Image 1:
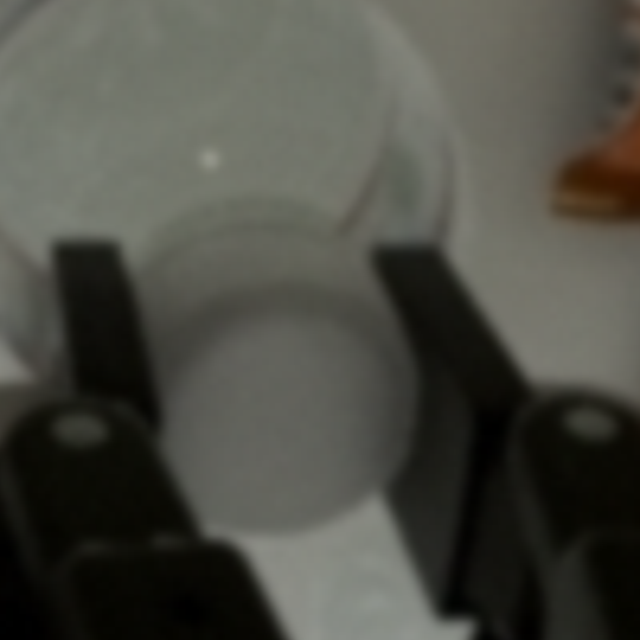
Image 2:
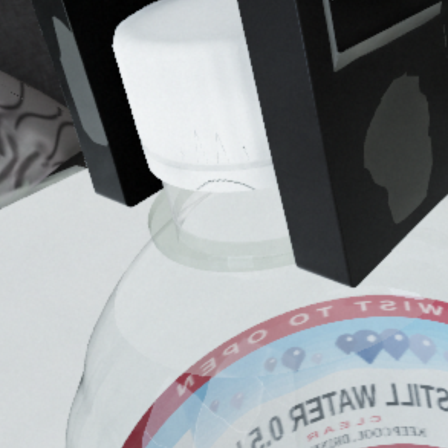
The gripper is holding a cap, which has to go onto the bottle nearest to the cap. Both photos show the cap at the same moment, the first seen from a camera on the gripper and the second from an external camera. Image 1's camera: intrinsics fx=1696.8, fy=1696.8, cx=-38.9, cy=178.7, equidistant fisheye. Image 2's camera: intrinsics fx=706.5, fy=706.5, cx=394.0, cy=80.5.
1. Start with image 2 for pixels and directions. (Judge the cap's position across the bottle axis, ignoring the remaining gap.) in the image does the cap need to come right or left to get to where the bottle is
left
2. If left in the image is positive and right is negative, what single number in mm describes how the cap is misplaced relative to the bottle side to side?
-0.8 mm
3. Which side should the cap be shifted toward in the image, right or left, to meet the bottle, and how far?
Left, 0.8 mm
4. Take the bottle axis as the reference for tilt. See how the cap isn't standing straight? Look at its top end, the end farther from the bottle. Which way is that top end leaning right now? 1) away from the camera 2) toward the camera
2
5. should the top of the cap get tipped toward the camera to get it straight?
no
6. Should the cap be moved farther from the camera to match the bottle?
No
